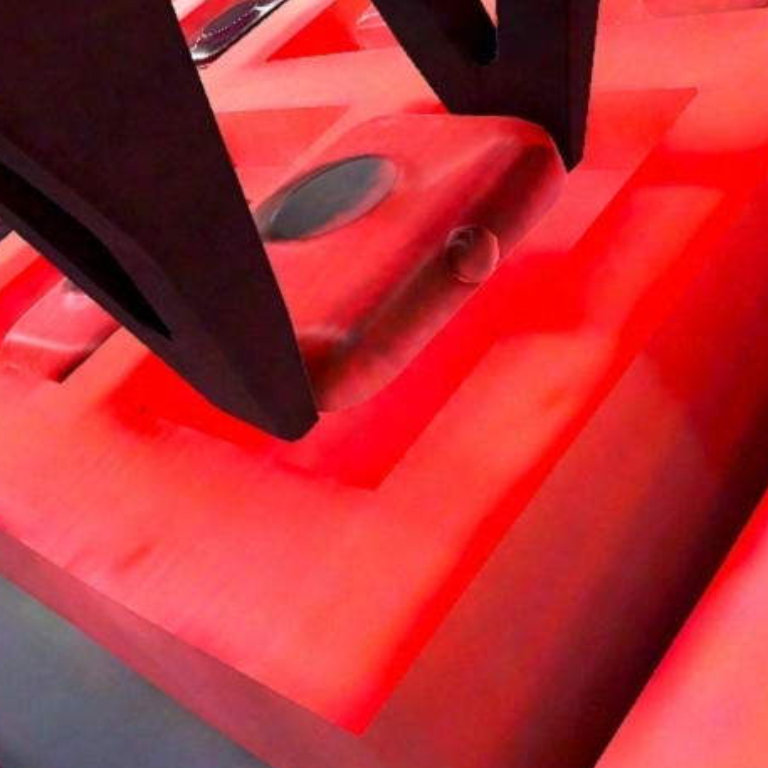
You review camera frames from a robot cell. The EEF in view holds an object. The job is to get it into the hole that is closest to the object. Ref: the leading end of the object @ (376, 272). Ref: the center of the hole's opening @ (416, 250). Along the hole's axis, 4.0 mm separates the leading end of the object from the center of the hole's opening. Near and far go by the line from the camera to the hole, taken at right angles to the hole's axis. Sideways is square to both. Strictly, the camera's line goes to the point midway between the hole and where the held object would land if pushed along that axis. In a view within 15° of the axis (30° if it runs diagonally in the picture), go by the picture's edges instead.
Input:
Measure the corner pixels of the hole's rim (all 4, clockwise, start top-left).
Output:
(442, 99), (704, 87), (375, 495), (134, 410)

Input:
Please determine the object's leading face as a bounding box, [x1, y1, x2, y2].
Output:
[158, 157, 594, 435]

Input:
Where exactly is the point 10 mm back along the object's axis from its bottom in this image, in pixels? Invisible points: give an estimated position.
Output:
(337, 200)

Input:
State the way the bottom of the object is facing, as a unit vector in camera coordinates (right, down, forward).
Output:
[0.38, 0.82, 0.42]

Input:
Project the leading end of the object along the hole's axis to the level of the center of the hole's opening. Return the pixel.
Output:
(393, 298)

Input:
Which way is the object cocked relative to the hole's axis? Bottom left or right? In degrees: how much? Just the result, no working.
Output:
left, 5°

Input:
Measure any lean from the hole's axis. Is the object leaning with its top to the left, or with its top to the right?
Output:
Top to the right

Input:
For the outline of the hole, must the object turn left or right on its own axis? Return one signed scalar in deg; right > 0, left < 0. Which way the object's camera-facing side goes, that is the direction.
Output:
-1

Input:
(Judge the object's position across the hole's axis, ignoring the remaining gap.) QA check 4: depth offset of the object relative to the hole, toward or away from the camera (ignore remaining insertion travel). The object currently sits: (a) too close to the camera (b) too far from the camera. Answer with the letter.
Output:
a

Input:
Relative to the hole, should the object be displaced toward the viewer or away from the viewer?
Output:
Away from the viewer

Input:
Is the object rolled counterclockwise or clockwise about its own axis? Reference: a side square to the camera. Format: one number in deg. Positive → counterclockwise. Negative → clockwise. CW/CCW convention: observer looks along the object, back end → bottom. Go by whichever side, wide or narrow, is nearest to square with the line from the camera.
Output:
31

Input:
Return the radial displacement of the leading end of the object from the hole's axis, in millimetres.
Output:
8 mm
